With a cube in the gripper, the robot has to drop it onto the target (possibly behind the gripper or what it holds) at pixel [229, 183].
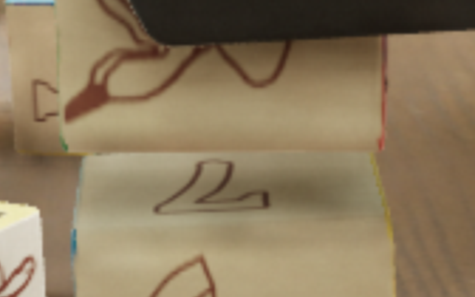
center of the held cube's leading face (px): (233, 125)
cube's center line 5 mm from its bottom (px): (232, 75)
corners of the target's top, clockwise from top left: (80, 150), (372, 136), (394, 219), (68, 235)
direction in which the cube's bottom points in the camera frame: [0.00, 0.97, 0.24]
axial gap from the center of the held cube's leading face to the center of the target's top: 0.66 cm
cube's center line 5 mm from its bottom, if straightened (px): (231, 75)
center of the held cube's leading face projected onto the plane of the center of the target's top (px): (236, 189)

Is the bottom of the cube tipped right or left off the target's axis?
left

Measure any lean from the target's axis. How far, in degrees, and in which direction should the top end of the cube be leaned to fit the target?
2° to the left

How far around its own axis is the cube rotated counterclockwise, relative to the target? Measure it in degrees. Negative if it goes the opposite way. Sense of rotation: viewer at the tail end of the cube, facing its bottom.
-5

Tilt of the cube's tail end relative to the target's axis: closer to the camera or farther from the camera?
farther

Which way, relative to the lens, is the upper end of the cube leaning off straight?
Away from the lens

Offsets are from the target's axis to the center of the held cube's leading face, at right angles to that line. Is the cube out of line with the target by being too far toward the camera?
Yes
